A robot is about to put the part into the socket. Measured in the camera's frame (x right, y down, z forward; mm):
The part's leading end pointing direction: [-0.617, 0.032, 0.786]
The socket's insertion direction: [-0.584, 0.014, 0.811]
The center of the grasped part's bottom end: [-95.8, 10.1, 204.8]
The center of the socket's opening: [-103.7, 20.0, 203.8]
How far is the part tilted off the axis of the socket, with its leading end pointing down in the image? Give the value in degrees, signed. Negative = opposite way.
1
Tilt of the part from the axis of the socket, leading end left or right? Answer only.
Left
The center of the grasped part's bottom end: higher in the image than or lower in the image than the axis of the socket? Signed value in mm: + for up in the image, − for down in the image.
9.9
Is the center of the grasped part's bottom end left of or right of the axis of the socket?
Right
